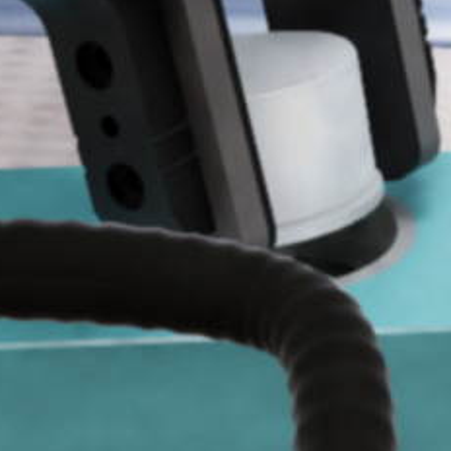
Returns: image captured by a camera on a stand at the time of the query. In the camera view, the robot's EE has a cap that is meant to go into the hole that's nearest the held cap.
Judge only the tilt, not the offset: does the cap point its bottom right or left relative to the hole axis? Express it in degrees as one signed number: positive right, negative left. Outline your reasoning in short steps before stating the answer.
Bottom at (263, 208)
20 mm back along its center line: (241, 71)
If it were straight, that would be at (259, 75)
The difference has a component of 18.2 px left
At about 7.32 px/mm, that's 18.2 / 7.32 = 2.5 mm
Its back end leans asin(2.5 / 20) = 7° that way, so its bottom points right
Answer: 7
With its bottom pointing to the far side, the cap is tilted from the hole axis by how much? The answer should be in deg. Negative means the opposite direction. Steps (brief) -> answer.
If it were straight, the cap would be seen about 65° from end-on
It's seen about 72° from end-on
Its back end leans 72 - 65 = 7° to the far side, so its bottom points to the near side
Answer: -7
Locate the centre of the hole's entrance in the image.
(274, 229)
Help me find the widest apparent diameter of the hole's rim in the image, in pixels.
246 px
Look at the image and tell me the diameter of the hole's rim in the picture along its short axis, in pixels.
108 px
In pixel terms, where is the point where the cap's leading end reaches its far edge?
(264, 171)
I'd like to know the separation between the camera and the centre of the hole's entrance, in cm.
27.4 cm
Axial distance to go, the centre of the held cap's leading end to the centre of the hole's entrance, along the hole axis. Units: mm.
3.7 mm
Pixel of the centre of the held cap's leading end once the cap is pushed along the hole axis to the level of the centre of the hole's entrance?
(264, 232)
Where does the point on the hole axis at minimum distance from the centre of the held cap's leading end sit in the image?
(273, 205)
